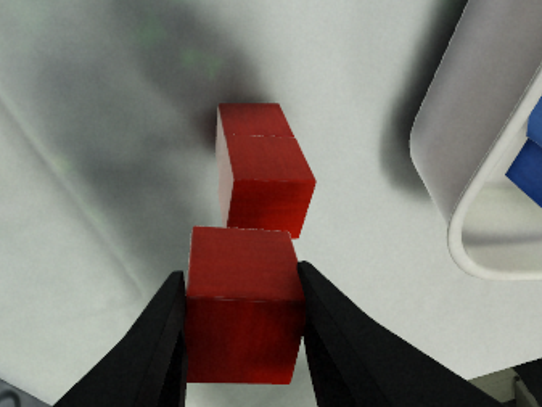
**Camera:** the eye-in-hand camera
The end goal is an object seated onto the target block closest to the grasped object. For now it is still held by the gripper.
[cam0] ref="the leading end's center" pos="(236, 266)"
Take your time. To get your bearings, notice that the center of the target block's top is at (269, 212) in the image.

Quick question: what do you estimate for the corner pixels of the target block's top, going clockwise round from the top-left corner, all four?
(234, 179), (318, 181), (299, 240), (224, 241)
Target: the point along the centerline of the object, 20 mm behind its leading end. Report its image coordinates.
(240, 312)
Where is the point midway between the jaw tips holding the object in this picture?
(241, 282)
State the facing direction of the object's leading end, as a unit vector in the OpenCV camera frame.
[-0.07, -0.41, 0.91]
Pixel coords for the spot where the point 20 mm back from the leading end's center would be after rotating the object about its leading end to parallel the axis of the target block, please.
(245, 321)
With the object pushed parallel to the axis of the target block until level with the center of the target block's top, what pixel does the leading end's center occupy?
(228, 218)
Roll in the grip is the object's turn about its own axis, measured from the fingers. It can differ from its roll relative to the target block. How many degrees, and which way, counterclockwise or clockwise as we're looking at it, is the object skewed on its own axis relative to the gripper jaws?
9 degrees clockwise
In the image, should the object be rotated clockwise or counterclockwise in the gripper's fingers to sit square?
counterclockwise
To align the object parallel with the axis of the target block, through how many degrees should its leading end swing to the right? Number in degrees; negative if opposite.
-2
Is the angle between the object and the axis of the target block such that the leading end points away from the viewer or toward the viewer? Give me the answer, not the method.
away
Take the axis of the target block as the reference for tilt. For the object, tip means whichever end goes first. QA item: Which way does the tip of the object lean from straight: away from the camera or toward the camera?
The tip leans 12° away from the camera.
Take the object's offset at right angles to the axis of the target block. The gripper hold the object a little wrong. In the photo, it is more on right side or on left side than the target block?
Left side
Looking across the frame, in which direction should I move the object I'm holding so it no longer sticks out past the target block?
To the right.
